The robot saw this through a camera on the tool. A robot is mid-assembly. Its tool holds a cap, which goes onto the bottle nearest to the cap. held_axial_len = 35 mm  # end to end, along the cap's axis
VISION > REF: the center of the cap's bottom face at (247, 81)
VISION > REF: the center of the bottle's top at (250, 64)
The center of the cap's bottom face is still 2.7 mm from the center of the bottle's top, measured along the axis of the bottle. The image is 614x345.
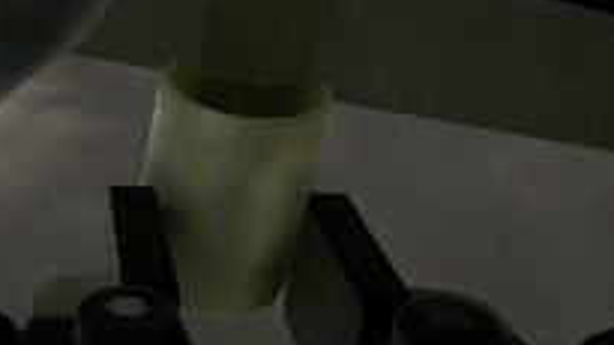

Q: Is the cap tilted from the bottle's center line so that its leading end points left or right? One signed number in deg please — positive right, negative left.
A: 2

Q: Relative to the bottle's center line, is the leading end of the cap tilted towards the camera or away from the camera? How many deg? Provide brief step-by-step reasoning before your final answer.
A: Leading end at (247, 81)
30 mm back along its center line: (215, 251)
If it were straight, that would be at (218, 267)
The difference has a component of 12.7 px away from the camera
At about 2.74 px/mm, that's 12.7 / 2.74 = 4.6 mm
Its tail end leans asin(4.6 / 30) = 9° that way, so its leading end points towards the camera
Final answer: towards, 9°

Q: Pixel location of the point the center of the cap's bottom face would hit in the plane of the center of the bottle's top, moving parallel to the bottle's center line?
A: (250, 63)
